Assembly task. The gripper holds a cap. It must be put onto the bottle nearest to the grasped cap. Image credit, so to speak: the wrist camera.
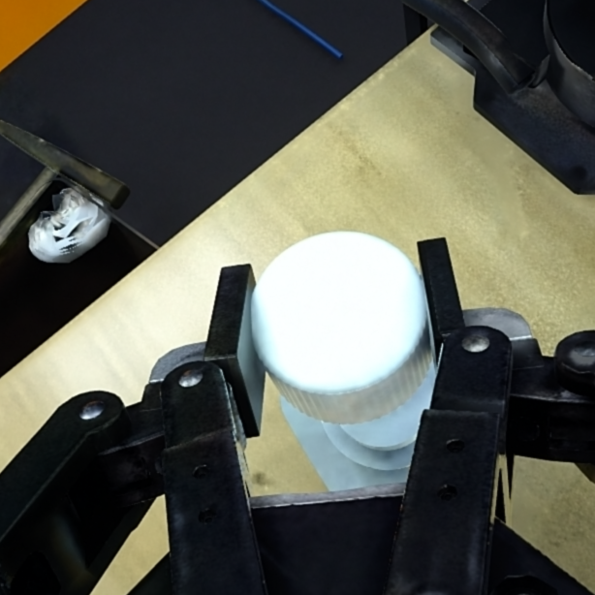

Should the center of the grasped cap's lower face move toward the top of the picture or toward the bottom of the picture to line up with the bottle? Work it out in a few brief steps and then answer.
Bottom at [348, 343], bottle at [380, 395]
Gap along the axis ≈ 33.2 mm
Pushed straight on, it lands at [363, 369]
Its miss has a component of 26.4 px toward the top of the picture
Scale that way ≈ 3.58 px/mm
Offset = 26.4 / 3.58 = 7.4 mm
Answer: Down
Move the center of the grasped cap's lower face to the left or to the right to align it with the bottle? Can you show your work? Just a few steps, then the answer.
Bottom at [348, 343], bottle at [380, 395]
Gap along the axis ≈ 33.2 mm
Pushed straight on, it lands at [363, 369]
Its miss has a component of 16.2 px to the left
Scale that way ≈ 3.61 px/mm
Offset = 16.2 / 3.61 = 4.5 mm
Answer: Right
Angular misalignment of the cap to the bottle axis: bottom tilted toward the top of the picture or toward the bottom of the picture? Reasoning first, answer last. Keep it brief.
Bottom at [348, 343]
20 mm back along its center line: [334, 307]
If it were straight, that would be at [337, 324]
The difference has a component of 17.3 px toward the top of the picture
At about 4.44 px/mm, that's 17.3 / 4.44 = 3.9 mm
Its top leans asin(3.9 / 20) = 11° that way, so its bottom points toward the bottom of the picture
Answer: Down
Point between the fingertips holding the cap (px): [337, 285]
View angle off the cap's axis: 25 degrees
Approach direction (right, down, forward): [0.21, 0.29, 0.93]
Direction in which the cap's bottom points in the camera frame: [0.23, 0.46, 0.86]
